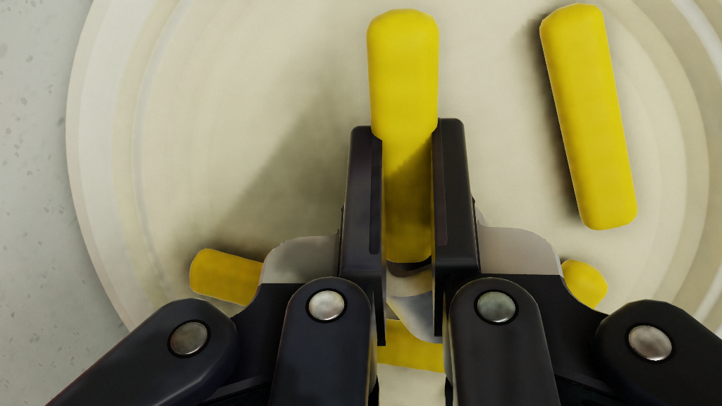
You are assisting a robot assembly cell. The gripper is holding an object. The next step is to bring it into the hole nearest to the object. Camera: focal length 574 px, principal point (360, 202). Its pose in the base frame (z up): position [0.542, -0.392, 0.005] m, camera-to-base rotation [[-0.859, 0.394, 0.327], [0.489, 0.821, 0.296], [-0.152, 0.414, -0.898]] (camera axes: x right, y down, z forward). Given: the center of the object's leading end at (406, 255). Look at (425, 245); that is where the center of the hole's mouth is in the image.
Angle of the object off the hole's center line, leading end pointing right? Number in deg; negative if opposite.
-25

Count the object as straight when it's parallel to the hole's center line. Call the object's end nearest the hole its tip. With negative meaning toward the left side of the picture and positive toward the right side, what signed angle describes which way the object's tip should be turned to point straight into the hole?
+25°

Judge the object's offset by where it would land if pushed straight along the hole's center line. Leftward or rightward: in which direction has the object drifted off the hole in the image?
Leftward

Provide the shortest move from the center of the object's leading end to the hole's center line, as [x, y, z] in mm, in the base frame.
[-4.0, -0.6, -2.7]

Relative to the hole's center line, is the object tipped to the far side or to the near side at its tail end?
Near side

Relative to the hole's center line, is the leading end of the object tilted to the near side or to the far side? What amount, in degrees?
Far side, 11 degrees

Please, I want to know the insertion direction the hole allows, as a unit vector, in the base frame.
[0.00, 0.97, -0.23]

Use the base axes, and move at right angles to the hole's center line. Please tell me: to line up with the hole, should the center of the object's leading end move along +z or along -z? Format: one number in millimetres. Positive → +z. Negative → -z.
-2.7

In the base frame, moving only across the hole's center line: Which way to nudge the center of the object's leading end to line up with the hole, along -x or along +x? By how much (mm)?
-x, 4.0 mm

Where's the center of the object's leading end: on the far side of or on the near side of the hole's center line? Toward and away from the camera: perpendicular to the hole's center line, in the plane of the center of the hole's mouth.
Near side
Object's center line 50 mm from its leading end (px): (402, 39)
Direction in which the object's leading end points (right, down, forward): [0.06, 0.80, 0.60]
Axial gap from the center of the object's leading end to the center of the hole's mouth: 1.7 mm
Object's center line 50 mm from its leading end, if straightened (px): (276, 73)
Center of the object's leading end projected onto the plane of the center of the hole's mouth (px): (410, 260)
